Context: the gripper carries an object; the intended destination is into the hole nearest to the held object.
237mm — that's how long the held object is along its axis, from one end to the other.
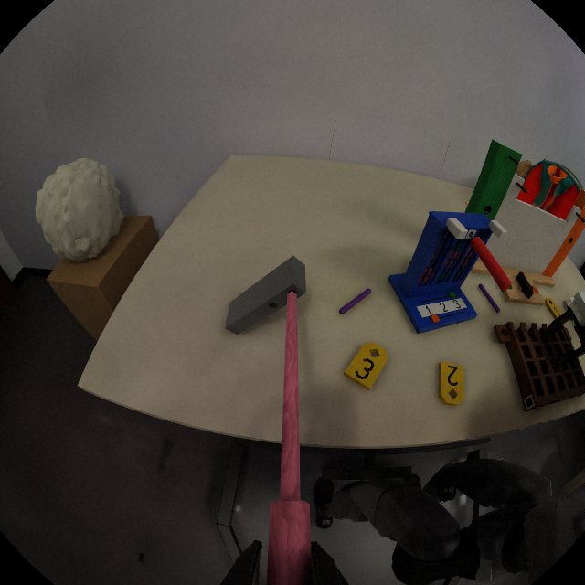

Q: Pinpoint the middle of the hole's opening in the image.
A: (292, 293)
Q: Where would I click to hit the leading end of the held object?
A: (292, 292)
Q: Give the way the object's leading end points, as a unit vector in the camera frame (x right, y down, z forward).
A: [0.00, -0.48, 0.88]
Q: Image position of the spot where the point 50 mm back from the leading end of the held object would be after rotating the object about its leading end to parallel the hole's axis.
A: (291, 334)
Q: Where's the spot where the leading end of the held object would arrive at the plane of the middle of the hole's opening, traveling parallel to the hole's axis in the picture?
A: (292, 291)
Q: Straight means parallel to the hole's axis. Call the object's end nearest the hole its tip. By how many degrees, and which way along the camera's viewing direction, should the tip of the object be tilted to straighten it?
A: 20° toward the camera
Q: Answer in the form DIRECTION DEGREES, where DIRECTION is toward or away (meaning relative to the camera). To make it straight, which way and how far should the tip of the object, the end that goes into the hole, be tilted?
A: toward 20
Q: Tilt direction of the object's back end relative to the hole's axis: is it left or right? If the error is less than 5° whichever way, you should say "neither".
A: neither
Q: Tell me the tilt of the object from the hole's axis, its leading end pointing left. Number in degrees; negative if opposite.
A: 0
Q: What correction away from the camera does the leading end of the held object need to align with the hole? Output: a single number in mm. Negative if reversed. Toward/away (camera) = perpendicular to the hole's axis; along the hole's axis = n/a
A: 2.2
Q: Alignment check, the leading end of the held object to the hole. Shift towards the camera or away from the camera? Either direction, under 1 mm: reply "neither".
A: Away
